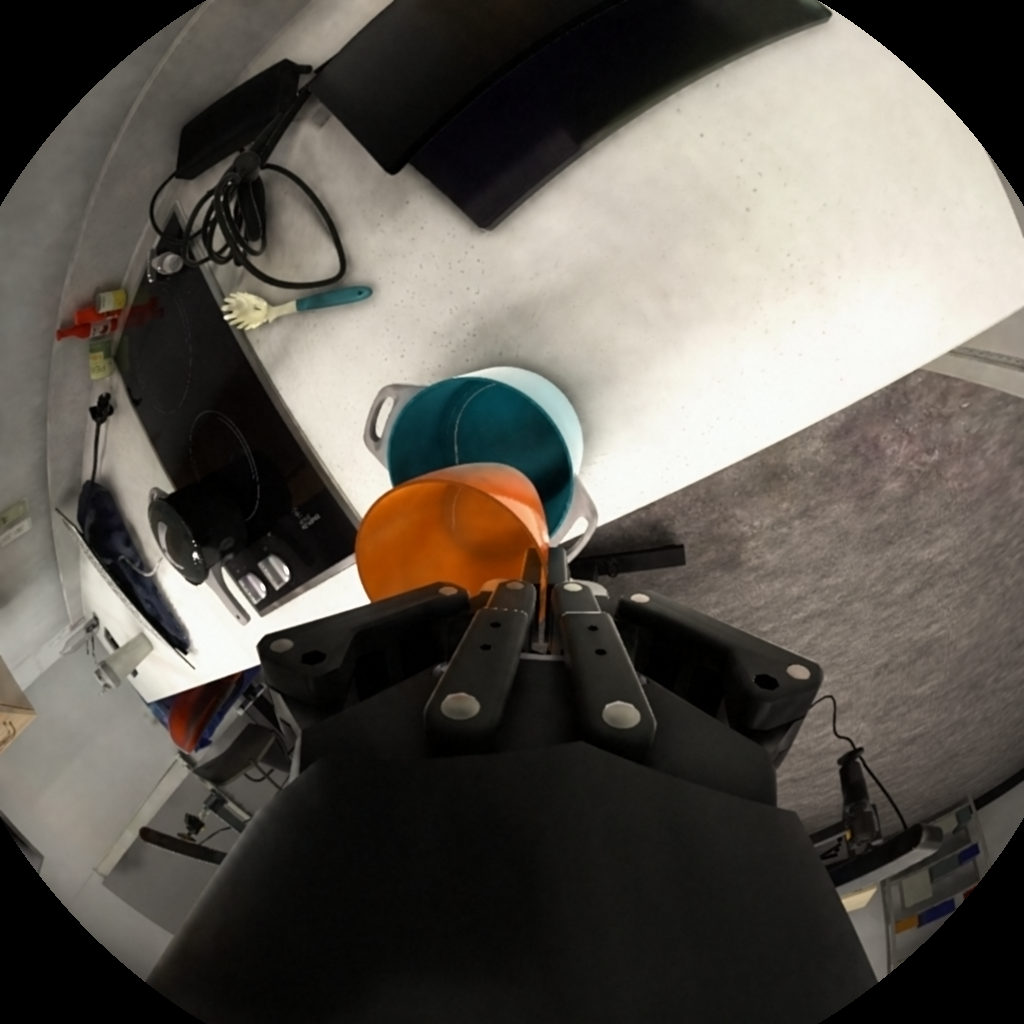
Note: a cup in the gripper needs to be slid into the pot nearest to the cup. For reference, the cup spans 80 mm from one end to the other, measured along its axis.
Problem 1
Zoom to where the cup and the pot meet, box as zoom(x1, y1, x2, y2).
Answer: zoom(320, 320, 680, 680)
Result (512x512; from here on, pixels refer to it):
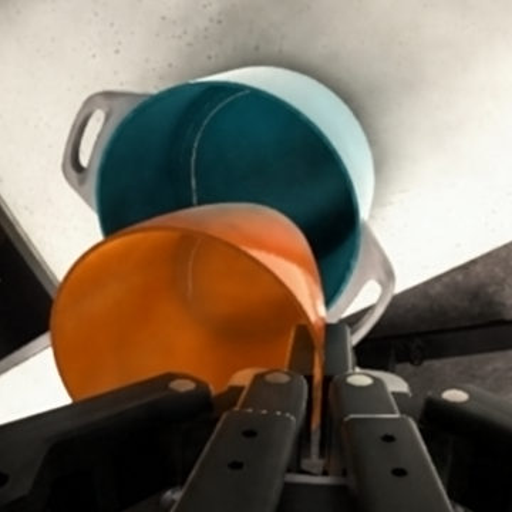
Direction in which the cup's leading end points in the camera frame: [0.21, -0.35, 0.91]

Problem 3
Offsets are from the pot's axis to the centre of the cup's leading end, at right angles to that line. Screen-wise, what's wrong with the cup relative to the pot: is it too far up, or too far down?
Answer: It's too far down on the screen.

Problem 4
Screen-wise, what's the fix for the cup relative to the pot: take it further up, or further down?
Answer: Take it further up on the screen.
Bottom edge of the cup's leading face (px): (249, 323)

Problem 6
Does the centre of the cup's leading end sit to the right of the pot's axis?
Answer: Yes
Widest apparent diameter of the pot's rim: 272 px
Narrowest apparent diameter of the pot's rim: 238 px

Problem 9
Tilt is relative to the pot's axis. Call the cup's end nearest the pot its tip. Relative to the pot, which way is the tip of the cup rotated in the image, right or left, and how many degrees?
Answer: Left, 3 degrees

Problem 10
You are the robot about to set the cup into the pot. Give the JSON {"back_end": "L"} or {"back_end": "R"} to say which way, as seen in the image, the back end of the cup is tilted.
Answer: {"back_end": "R"}
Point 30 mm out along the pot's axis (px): (188, 252)
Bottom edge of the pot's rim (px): (223, 339)
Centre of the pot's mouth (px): (218, 222)
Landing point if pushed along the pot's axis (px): (258, 253)

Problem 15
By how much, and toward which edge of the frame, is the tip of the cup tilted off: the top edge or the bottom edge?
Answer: 5° toward the bottom edge

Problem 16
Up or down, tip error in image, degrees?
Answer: Down 5°
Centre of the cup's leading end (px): (249, 265)
